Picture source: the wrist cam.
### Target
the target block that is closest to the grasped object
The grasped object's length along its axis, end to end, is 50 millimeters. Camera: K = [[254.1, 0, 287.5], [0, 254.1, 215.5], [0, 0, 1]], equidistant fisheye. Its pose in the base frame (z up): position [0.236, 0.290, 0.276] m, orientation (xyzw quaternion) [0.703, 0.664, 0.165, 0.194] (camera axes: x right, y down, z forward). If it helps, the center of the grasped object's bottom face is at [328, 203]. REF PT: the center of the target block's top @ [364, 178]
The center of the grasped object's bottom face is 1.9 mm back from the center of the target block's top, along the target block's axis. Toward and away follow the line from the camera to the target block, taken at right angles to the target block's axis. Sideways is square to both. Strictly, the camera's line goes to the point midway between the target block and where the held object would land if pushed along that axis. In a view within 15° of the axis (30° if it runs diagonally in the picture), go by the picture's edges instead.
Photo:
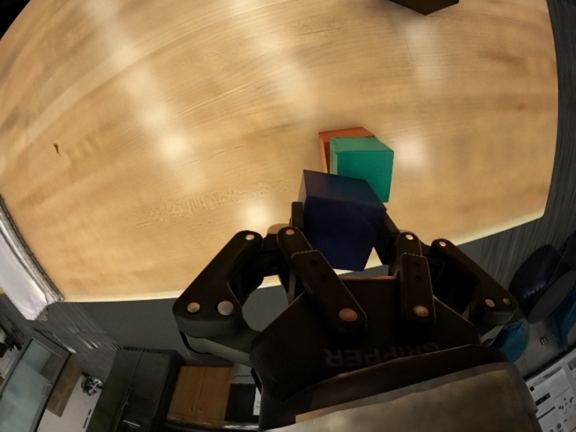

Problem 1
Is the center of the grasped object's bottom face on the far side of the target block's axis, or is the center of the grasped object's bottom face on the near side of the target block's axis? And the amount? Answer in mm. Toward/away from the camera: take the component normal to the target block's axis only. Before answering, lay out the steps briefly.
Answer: Leading end at [328, 203], target block at [364, 178]
Gap along the axis ≈ 1.9 mm
Pushed straight on, it lands at [328, 202]
Its miss has a component of 7.7 px to the far side
Scale that way ≈ 1.15 px/mm
Offset = 7.7 / 1.15 = 6.7 mm
Final answer: 6.7 mm to the far side

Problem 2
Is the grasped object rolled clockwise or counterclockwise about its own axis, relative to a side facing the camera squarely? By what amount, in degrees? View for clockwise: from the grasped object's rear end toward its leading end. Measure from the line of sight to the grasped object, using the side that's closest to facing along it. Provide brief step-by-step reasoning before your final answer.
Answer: Across its leading end, its midline runs from [297, 198] to [358, 208]
Square to the camera, that would run from [298, 212] to [358, 195]
So it's rolled about 27° clockwise
Final answer: 27 deg clockwise

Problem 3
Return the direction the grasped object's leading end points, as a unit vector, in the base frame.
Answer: [0.02, 0.00, -1.00]

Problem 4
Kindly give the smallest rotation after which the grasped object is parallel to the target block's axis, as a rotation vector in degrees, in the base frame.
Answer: [0, 1, 0]

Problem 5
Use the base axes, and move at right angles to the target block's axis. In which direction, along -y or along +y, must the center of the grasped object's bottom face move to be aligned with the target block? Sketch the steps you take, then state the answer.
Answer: Move right ≈ 33.6 mm, along [-0.41, 0.91, 0.00]
Move to the far side ≈ -6.6 mm, along [0.91, 0.41, 0.00]
y: 33.6 × 0.91 + -6.6 × 0.41 = 27.9 mm
Final answer: +y

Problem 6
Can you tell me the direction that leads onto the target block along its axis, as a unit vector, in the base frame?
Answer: [0.00, 0.00, -1.00]

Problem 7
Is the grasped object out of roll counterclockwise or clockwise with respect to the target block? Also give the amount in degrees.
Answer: 12 deg clockwise

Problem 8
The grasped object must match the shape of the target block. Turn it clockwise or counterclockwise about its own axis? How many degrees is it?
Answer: 12 deg counterclockwise

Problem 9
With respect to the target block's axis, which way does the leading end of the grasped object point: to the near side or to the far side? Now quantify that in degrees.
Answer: 1 deg to the far side

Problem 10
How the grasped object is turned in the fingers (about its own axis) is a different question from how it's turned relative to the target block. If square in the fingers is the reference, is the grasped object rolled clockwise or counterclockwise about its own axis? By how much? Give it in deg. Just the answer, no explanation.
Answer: 6 deg clockwise
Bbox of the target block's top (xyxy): [334, 150, 394, 205]
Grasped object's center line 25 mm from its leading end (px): [332, 219]
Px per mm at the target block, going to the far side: 1.2
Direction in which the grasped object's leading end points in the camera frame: [0.02, -0.47, 0.88]
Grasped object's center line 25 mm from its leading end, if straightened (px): [332, 219]
